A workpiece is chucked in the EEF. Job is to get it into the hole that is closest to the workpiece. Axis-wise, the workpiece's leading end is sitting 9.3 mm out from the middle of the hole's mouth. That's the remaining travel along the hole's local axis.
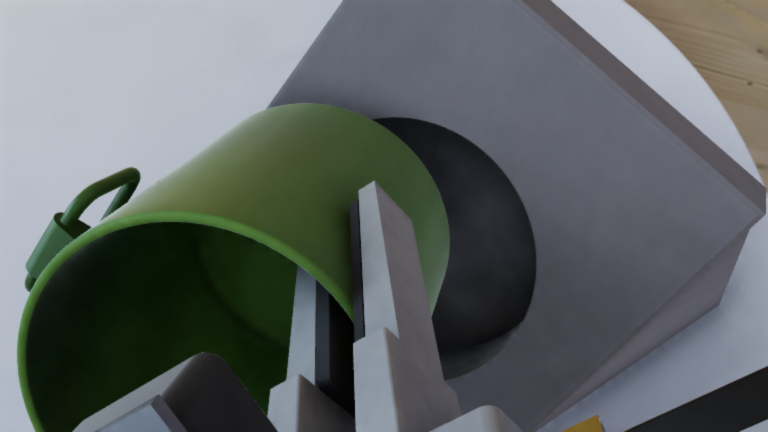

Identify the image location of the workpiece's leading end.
[316, 234]
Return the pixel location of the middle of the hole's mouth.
[401, 254]
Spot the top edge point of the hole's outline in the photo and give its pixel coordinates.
[401, 117]
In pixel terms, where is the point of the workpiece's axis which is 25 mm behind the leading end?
[291, 268]
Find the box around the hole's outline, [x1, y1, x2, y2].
[280, 117, 535, 382]
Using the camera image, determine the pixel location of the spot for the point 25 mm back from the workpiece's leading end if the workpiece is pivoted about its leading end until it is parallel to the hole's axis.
[274, 257]
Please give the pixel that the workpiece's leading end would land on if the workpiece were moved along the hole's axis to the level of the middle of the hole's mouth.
[330, 226]
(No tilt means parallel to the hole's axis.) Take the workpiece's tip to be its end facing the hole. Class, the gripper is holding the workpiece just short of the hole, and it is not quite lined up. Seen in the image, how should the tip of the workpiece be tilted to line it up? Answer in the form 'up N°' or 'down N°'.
down 6°
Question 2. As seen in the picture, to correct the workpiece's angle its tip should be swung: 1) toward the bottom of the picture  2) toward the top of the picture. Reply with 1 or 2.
1
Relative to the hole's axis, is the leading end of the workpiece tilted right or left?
Left
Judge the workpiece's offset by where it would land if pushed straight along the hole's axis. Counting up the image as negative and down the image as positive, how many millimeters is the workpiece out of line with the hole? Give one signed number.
-6 mm
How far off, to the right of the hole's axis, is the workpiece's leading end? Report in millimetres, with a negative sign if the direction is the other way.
-22
